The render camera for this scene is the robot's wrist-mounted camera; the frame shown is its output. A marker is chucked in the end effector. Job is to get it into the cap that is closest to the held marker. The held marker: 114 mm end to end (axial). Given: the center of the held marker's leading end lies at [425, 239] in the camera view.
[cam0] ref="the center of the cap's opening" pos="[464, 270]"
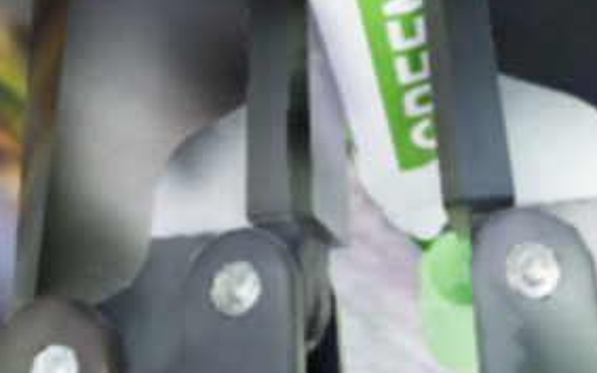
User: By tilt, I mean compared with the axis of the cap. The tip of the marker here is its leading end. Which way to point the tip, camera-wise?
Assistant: Toward the camera.
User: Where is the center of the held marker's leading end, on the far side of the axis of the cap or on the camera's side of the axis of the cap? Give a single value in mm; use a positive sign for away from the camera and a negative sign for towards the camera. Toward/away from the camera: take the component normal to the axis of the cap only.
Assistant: 0.3
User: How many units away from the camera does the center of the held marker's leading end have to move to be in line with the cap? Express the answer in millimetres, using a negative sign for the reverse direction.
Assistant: -0.3
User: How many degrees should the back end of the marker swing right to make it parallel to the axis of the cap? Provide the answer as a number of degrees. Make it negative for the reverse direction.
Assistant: 4
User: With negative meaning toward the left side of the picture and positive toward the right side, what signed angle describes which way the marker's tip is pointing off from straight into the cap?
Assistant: +4°
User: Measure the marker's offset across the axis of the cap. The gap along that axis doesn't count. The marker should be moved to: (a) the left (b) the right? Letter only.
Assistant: b
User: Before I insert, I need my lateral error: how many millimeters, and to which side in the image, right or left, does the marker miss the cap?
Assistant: 6.7 mm, left
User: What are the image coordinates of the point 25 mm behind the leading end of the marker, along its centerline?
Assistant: [406, 158]
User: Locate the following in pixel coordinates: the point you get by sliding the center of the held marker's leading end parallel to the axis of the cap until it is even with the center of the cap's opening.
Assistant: [428, 269]
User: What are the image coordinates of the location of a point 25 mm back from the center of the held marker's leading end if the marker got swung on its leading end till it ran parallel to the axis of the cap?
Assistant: [418, 153]
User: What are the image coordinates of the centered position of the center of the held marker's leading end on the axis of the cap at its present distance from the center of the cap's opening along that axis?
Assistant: [463, 240]
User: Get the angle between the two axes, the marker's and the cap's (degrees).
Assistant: 5
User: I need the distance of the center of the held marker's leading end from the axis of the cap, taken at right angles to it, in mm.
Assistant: 6.8
